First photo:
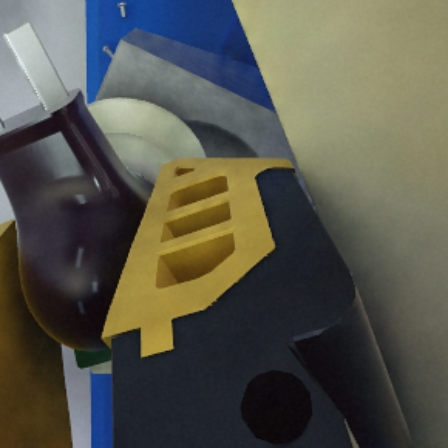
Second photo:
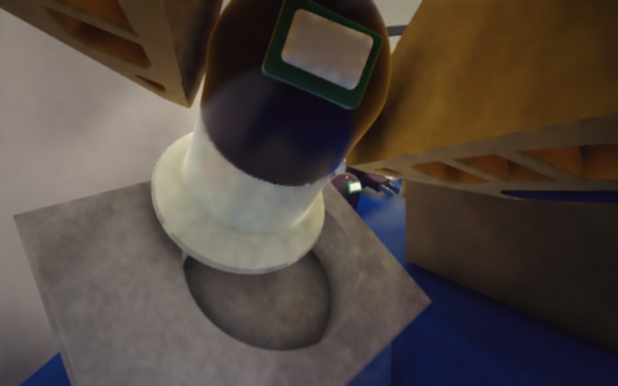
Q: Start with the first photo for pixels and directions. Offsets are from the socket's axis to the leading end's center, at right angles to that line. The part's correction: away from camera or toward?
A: Away from the camera.

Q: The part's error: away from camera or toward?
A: Toward the camera.

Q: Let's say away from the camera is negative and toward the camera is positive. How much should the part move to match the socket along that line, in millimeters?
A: -2 mm

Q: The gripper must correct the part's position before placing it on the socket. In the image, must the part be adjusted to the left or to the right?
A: To the right

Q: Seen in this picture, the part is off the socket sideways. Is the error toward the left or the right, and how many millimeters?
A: Toward the left, 19 mm

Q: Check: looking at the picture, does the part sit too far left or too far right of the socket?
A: Too far left

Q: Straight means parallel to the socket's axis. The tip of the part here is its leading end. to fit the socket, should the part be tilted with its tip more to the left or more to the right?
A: right
